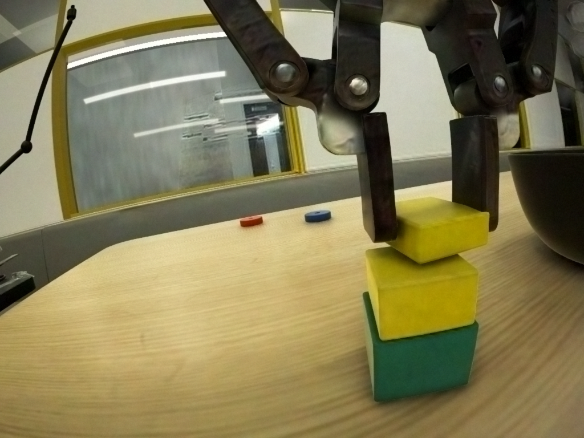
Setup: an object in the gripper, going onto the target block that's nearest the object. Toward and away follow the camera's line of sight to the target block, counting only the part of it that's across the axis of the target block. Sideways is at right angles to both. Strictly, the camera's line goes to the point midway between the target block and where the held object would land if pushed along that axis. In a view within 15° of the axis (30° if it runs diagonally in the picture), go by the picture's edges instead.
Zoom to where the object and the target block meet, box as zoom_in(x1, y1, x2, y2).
zoom_in(340, 120, 550, 330)
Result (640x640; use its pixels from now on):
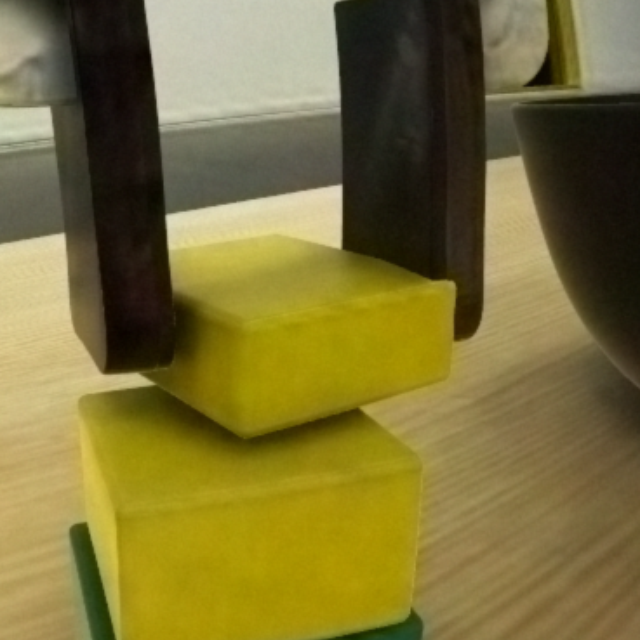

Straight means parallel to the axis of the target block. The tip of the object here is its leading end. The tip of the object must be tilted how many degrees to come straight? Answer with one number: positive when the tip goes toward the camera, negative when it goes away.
+2.6°

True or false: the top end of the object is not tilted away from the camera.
True

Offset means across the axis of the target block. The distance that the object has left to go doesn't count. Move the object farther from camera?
No

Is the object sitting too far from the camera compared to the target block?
Yes

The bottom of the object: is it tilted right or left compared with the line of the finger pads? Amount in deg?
0.1° right

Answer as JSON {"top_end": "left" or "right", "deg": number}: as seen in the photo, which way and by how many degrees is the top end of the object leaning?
{"top_end": "right", "deg": 3.4}

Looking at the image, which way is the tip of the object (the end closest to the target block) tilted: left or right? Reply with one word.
left

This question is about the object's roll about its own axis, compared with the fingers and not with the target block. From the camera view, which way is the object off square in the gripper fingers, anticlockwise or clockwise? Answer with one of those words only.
anticlockwise

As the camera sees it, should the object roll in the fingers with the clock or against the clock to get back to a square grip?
with the clock

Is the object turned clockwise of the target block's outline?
No.

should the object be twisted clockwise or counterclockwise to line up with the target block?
clockwise
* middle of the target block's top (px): (229, 420)
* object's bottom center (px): (265, 366)
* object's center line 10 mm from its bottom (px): (265, 277)
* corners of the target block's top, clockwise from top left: (74, 392), (303, 360), (430, 455), (115, 508)
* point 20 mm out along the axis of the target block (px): (216, 218)
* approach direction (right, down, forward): [0.15, 0.97, 0.16]
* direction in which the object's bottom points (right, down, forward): [0.12, 0.97, 0.23]
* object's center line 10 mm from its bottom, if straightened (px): (260, 276)
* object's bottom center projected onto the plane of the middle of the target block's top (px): (265, 382)
